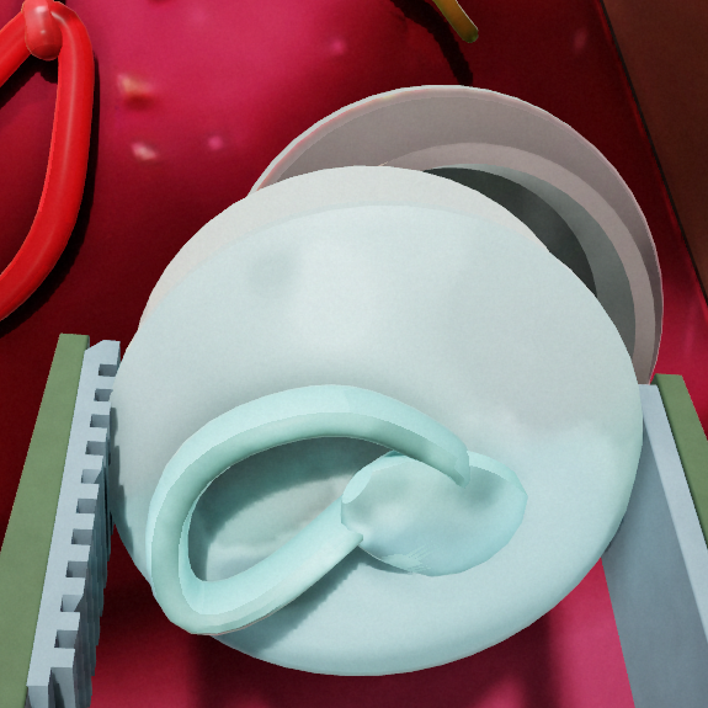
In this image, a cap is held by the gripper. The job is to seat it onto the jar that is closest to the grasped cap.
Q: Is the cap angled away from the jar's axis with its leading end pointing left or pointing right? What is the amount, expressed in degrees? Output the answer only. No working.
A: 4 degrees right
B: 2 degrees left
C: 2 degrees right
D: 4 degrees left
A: B
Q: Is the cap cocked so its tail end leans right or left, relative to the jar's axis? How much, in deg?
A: right, 2 degrees
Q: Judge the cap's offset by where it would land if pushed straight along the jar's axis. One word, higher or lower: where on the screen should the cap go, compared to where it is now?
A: higher
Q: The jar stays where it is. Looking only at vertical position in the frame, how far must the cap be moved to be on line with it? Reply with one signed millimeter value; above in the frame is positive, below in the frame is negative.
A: +6 mm
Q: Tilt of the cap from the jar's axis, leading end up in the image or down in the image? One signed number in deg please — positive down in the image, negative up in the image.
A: -18
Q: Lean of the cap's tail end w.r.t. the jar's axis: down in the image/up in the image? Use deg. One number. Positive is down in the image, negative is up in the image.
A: +18
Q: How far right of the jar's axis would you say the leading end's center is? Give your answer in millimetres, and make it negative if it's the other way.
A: -17
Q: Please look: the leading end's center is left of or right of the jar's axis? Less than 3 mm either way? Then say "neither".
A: left
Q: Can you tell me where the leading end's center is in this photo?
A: [359, 383]
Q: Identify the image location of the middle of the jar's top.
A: [468, 334]
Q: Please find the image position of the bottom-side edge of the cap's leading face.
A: [353, 569]
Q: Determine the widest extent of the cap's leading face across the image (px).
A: 453 px
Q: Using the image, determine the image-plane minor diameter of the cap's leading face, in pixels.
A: 402 px
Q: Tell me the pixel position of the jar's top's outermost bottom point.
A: [465, 519]
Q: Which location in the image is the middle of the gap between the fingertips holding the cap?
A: [365, 421]
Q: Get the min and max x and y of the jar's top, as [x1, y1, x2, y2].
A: [280, 143, 655, 517]
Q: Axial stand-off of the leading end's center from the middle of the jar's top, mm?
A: Hard to tell from nearly end-on: probably 0 to 16 mm. A side view would settle it.
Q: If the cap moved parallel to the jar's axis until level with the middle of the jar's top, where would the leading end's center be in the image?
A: [355, 371]
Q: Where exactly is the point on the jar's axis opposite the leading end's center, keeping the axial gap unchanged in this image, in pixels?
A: [480, 343]
